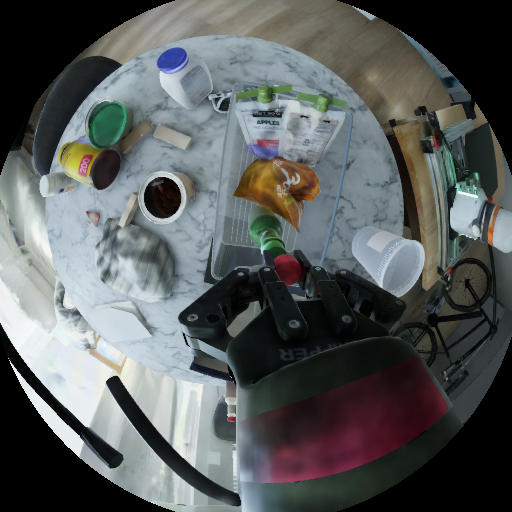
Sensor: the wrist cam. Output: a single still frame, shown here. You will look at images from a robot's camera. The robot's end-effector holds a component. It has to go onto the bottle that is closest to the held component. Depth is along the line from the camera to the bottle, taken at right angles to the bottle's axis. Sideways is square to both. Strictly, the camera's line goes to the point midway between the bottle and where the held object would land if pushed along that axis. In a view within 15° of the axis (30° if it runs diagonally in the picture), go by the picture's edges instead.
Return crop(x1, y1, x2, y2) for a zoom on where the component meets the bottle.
crop(220, 210, 320, 310)
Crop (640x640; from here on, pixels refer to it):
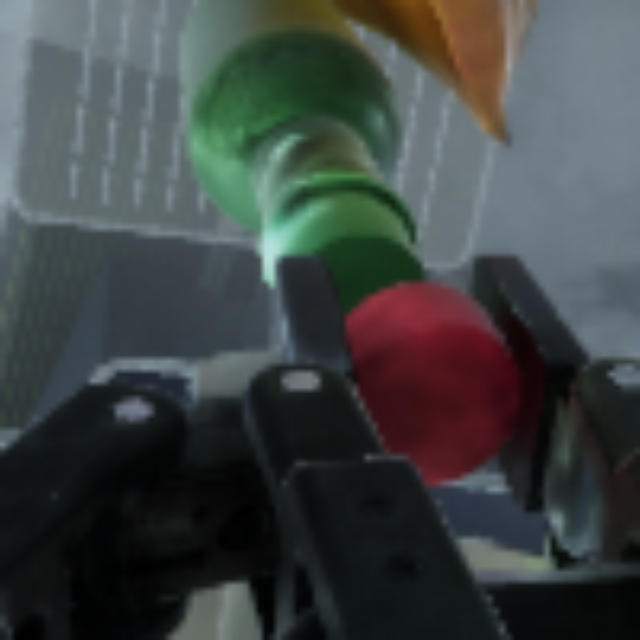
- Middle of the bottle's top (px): (359, 299)
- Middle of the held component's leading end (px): (412, 361)
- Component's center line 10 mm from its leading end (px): (428, 397)
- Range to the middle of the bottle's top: 17.7 cm
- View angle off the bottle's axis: 26°
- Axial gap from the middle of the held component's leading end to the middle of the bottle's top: 19.3 mm
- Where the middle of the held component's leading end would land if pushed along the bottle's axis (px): (387, 302)
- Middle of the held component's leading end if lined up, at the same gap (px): (381, 358)
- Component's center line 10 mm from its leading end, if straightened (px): (427, 397)

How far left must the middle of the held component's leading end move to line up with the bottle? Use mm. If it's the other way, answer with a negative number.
3.7

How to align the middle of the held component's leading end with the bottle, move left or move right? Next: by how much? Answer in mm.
Left, 3.7 mm

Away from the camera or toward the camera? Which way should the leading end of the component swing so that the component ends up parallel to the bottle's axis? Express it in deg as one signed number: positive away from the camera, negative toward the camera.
0

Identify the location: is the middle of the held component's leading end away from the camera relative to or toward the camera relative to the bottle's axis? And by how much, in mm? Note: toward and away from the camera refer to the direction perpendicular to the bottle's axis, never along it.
Away, 2.2 mm
